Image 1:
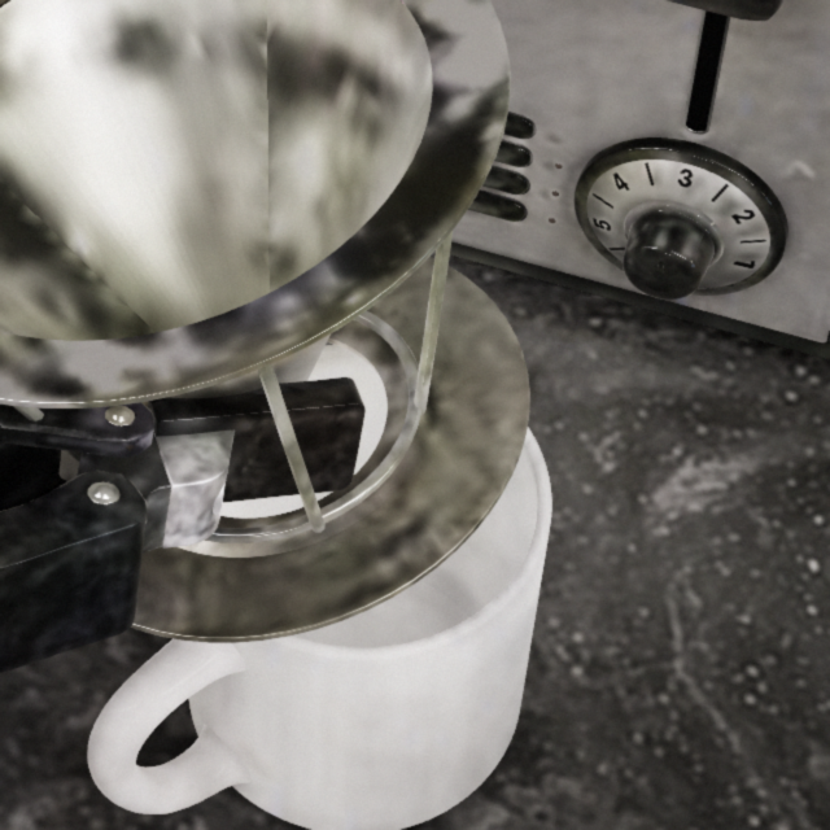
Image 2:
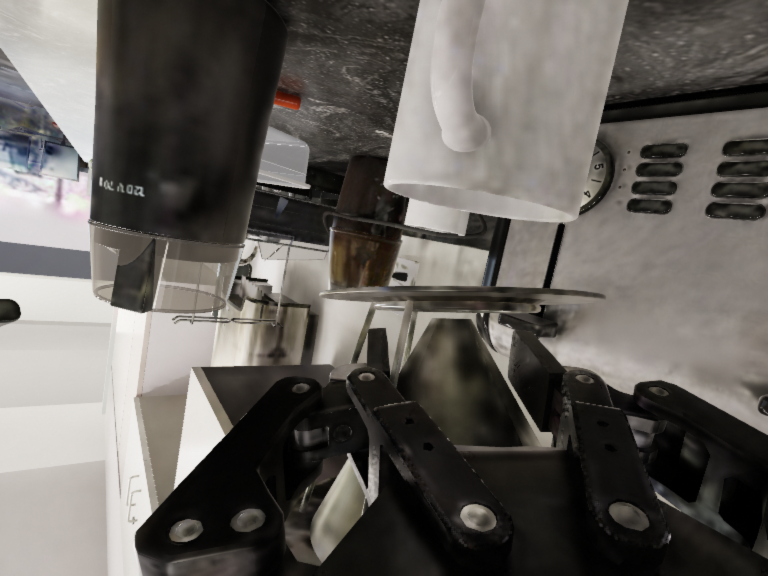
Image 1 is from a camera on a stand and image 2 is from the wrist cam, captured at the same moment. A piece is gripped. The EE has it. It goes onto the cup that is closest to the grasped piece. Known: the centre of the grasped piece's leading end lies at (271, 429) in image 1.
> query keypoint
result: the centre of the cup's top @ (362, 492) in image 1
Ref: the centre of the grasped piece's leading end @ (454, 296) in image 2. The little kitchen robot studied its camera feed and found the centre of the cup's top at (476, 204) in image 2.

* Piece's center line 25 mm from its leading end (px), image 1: (239, 343)
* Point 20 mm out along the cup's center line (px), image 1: (364, 436)
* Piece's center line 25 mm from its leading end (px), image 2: (454, 363)
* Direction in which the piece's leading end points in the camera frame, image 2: [0.02, -1.00, 0.07]
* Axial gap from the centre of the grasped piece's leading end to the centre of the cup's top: 36.9 mm
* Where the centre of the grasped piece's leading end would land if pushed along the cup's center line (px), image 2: (476, 197)
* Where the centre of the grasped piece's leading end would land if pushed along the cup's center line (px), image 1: (273, 534)

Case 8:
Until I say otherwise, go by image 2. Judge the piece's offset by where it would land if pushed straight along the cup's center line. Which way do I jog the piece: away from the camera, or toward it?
away

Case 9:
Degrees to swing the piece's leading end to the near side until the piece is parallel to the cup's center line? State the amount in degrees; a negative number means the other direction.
9

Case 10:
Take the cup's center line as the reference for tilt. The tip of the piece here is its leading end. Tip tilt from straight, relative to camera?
9° away from the camera.

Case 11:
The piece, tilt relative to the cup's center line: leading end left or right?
Left

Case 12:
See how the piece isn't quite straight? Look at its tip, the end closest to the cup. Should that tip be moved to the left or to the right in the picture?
Right

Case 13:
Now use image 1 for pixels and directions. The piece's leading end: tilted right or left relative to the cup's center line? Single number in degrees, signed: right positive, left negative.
13

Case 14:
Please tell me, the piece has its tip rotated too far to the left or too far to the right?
Too far to the right.
